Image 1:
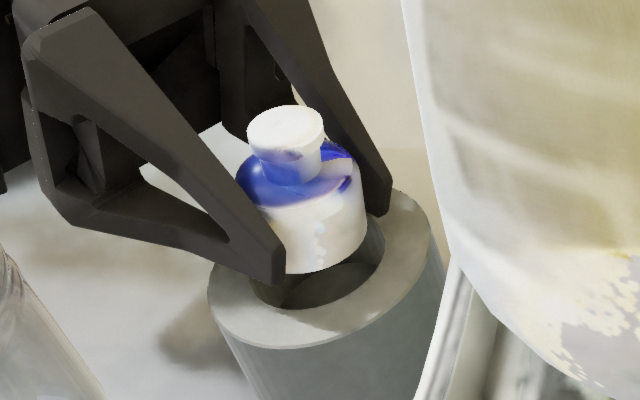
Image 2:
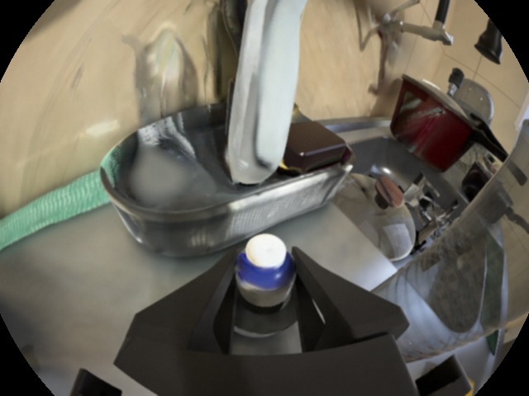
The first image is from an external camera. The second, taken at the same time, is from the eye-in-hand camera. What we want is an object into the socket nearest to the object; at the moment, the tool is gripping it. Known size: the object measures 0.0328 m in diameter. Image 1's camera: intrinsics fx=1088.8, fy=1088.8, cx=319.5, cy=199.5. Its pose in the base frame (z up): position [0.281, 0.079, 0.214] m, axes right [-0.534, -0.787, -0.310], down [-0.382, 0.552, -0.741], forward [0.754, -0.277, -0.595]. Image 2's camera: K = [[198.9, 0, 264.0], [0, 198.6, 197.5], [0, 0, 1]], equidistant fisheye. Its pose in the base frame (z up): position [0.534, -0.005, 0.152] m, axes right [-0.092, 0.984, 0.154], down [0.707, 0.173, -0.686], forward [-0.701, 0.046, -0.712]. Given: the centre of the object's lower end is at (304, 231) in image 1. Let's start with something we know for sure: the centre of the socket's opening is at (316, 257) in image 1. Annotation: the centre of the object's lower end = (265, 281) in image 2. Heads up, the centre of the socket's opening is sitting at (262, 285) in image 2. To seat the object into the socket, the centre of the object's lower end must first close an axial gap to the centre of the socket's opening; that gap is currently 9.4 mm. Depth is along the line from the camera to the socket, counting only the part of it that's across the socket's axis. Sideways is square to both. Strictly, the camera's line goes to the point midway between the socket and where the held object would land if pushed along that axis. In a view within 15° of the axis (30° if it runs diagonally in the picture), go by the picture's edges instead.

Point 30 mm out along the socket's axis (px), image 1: (278, 171)
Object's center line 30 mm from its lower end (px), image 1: (284, 137)
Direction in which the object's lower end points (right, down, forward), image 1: [0.15, 0.77, 0.61]
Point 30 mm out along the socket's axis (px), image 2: (271, 267)
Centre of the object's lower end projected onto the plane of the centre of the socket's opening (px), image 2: (262, 286)
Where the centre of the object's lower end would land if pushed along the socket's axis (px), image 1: (316, 257)

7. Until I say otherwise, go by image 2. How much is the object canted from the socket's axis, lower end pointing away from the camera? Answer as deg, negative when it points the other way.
-2

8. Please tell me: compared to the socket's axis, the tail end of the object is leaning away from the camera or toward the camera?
Away

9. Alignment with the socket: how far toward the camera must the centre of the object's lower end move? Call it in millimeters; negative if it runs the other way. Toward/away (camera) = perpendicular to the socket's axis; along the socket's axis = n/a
0
